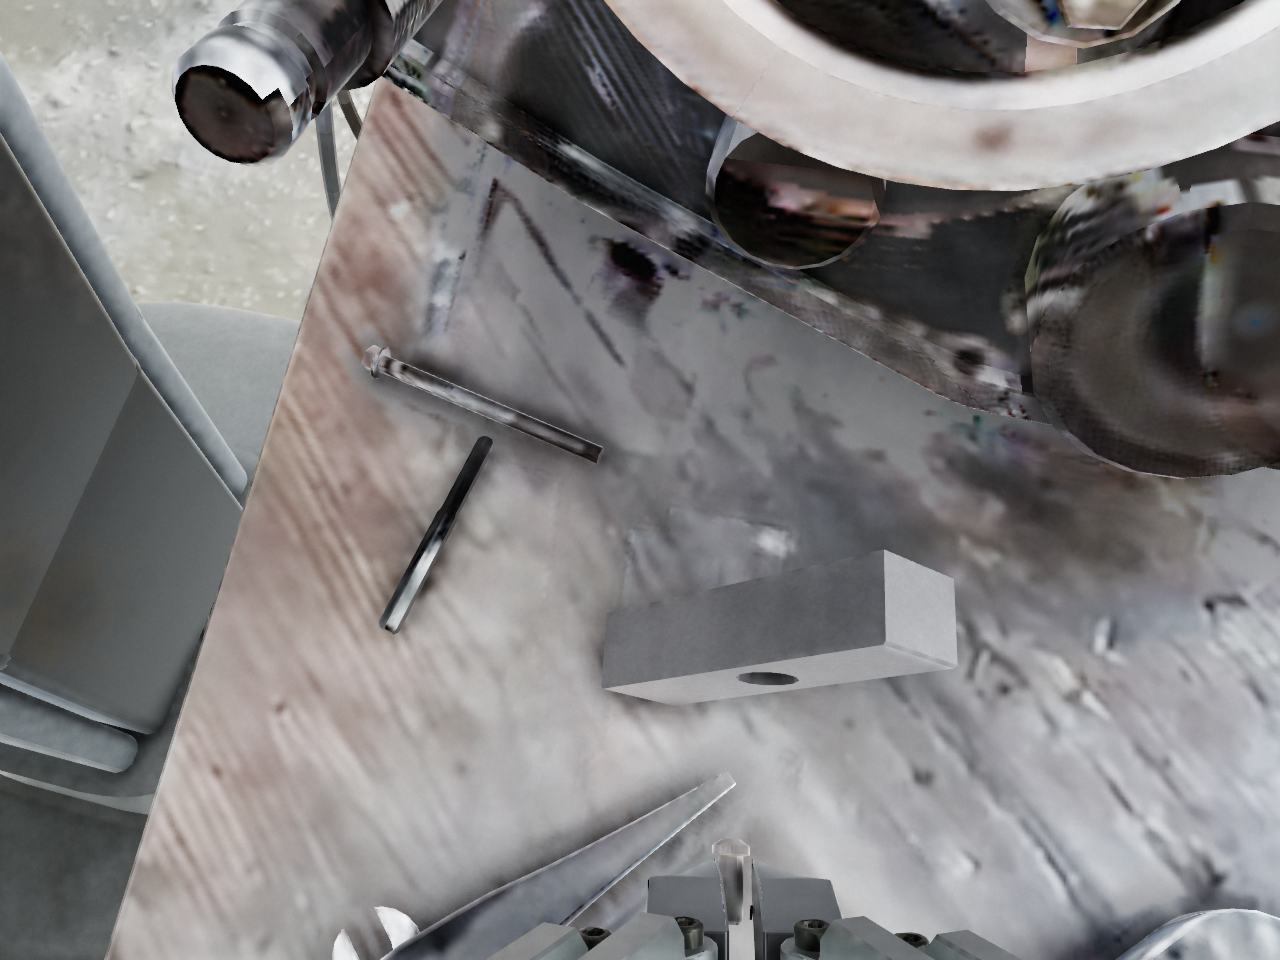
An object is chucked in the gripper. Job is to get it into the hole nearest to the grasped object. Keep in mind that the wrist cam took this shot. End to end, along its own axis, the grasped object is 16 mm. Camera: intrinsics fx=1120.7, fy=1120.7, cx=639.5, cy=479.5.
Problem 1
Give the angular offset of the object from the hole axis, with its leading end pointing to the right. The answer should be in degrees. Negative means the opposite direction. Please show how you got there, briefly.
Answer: Leading end at [730, 839]
10 mm back along its center line: [730, 892]
If it were straight, that would be at [729, 892]
The difference has a component of 1.2 px to the right
At about 5.11 px/mm, that's 1.2 / 5.11 = 0.2 mm
Its back end leans asin(0.2 / 10) = 1° that way, so its leading end points to the left
Final answer: -1
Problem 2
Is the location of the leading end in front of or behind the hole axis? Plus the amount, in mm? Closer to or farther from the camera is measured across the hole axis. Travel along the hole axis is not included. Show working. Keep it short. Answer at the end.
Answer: Leading end at [730, 839], hole at [767, 678]
Gap along the axis ≈ 32.0 mm
Pushed straight in, it lands at [735, 680]
Its miss has a component of 2.5 px away from the viewer
Scale that way ≈ 1.0 px/mm
Offset = 2.5 / 1.0 = 2.5 mm
Final answer: Behind, 2.5 mm
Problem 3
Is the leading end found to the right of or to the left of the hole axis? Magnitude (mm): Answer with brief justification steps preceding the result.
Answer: Leading end at [730, 839], hole at [767, 678]
Gap along the axis ≈ 32.0 mm
Pushed straight in, it lands at [735, 680]
Its miss has a component of 31.4 px to the left
Scale that way ≈ 4.81 px/mm
Offset = 31.4 / 4.81 = 6.5 mm
Final answer: Left, 6.5 mm
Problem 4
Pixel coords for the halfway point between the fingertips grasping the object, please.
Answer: [730, 873]
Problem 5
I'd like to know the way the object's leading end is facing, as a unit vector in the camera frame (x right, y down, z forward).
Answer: [0.04, -0.93, 0.36]
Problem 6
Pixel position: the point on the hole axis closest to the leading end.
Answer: [763, 840]
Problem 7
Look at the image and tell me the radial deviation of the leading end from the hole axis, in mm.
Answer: 7.0 mm
